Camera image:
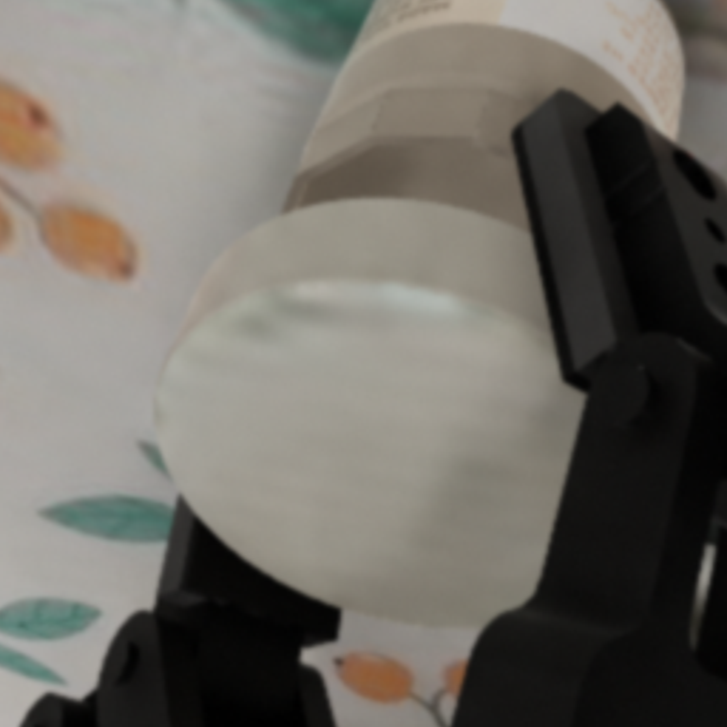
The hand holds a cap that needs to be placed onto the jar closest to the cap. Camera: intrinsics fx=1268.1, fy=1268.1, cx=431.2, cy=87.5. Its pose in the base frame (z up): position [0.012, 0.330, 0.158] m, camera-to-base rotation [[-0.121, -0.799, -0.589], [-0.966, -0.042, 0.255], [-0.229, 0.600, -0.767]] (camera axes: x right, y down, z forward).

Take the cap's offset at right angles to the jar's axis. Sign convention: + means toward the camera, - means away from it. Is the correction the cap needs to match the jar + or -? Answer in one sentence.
The correction is -.
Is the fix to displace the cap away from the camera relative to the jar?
Yes
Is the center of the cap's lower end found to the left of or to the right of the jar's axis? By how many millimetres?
left, 0.5 mm
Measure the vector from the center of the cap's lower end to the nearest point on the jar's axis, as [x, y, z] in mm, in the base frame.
[-2.0, 0.1, 0.0]
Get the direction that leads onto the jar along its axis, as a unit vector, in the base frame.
[0.00, 0.00, -1.00]
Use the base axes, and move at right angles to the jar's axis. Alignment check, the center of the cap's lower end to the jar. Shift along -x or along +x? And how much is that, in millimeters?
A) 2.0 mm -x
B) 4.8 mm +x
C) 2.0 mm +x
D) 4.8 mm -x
A
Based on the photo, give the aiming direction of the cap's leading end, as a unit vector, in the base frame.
[-0.05, 0.05, -1.00]
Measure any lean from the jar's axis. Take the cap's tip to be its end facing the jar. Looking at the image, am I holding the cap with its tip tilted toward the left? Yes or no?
Yes
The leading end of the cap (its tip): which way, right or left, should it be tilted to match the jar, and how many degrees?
Right, 2°
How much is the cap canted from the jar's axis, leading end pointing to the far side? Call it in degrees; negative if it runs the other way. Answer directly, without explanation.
+4
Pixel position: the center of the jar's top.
(456, 283)
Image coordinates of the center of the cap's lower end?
(421, 386)
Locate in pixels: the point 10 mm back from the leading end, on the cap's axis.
(402, 456)
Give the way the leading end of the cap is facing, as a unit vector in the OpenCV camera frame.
[0.19, -0.56, 0.81]
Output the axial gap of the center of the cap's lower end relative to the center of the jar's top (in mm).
18.2 mm
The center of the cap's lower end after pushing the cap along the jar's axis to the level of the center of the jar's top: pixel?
(455, 272)
